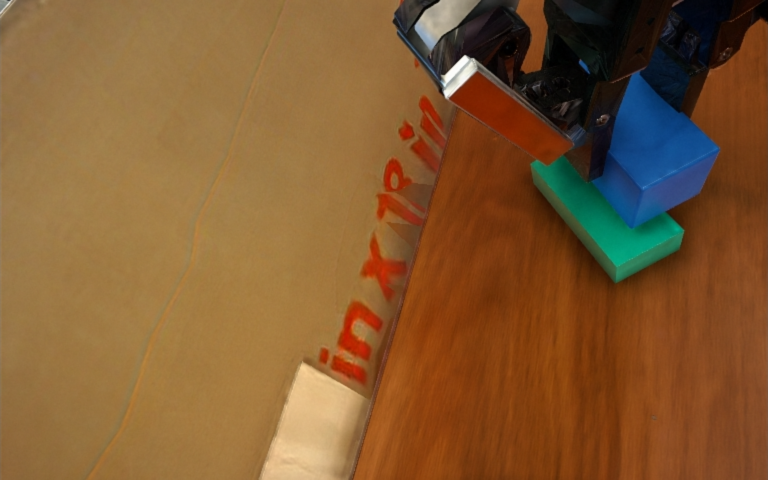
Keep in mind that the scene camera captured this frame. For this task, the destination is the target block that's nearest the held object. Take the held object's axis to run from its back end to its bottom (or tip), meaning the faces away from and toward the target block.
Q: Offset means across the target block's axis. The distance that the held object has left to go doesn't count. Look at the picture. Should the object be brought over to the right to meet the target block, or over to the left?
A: left
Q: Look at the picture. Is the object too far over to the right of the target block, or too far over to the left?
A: right
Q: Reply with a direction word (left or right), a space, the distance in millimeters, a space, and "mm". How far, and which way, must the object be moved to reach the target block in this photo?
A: left 5 mm
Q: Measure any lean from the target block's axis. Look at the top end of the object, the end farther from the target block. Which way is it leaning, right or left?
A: Right
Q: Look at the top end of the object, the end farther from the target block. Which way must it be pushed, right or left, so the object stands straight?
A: Left
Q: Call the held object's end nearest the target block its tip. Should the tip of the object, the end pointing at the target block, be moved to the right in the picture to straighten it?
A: Yes
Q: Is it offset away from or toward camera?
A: Away
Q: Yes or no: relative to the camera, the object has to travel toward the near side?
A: Yes
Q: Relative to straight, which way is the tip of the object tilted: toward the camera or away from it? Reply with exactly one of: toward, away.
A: away
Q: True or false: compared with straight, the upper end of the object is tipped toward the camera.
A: True
